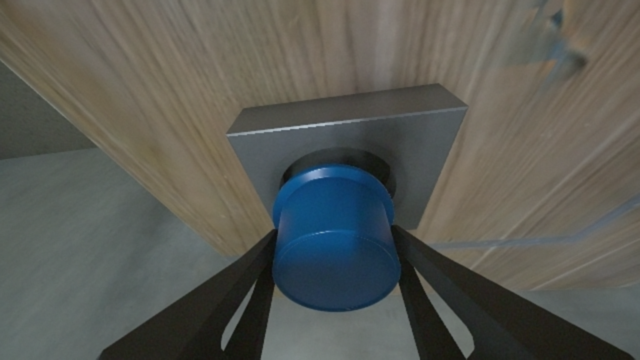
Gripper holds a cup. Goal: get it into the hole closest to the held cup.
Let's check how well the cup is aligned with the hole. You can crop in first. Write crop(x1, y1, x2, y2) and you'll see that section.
crop(190, 80, 470, 360)
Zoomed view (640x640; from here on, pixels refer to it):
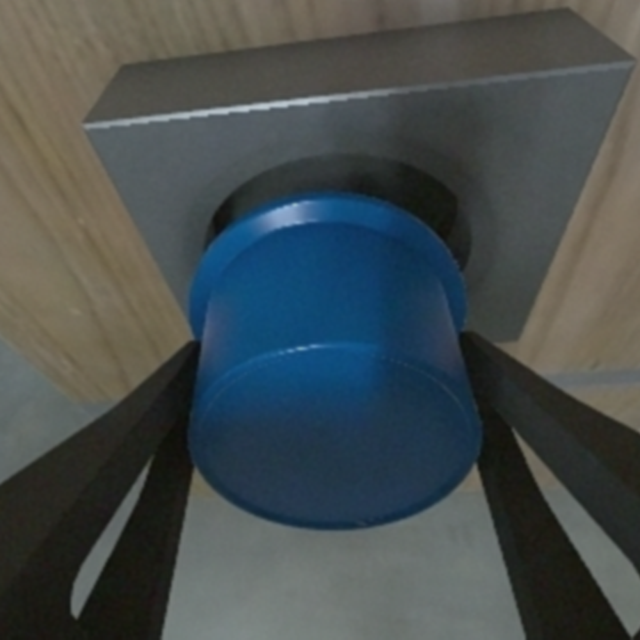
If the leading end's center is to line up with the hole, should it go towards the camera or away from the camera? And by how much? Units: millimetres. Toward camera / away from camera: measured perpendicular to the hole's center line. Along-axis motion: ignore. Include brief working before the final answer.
Leading end at (325, 313), hole at (335, 262)
Gap along the axis ≈ 13.7 mm
Pushed straight in, it lands at (323, 277)
Its miss has a component of 14.5 px away from the camera
Scale that way ≈ 2.01 px/mm
Offset = 14.5 / 2.01 = 7.2 mm
So: 7.2 mm towards
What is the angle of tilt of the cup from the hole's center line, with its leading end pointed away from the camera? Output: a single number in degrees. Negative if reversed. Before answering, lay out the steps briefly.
If it were straight, the cup would be seen about 55° from end-on
It's seen about 40° from end-on
Its rear end leans 55 - 40 = 15° towards the camera, so its leading end points away from the camera
So: +15
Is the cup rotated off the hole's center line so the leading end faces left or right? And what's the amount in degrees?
1 degree left
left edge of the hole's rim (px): (207, 269)
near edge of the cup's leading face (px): (316, 190)
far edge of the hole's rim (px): (339, 333)
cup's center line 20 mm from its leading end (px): (328, 362)
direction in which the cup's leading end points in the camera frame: [0.02, -0.48, 0.88]
